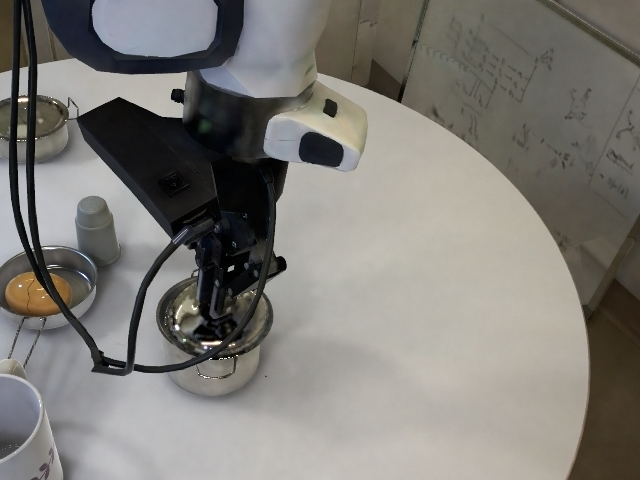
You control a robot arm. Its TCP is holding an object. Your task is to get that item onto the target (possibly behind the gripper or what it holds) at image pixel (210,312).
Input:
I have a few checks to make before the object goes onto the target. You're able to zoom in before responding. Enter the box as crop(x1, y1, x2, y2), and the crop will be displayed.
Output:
crop(90, 170, 350, 430)
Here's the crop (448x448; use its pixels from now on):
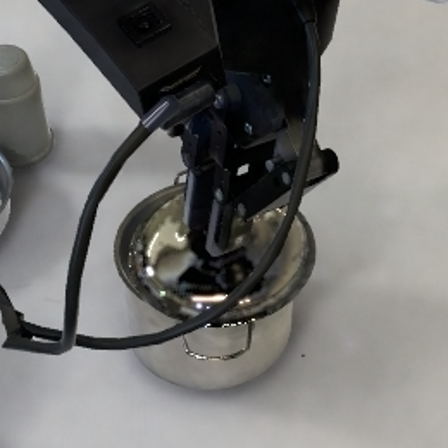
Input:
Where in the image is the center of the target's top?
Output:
(208, 244)
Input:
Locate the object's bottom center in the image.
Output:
(222, 251)
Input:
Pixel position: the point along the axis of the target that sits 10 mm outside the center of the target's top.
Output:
(207, 231)
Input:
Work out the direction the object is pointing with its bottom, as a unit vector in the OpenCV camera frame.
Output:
[-0.04, 0.71, 0.70]
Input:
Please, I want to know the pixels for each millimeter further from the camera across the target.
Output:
1.4
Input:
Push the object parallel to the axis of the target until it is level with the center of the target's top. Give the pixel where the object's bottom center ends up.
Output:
(222, 258)
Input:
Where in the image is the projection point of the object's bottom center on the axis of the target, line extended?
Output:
(207, 238)
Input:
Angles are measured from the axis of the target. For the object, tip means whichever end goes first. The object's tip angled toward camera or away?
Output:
away
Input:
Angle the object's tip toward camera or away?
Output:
toward
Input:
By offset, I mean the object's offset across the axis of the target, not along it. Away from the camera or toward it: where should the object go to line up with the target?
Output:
Away from it
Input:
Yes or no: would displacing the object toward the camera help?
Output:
No
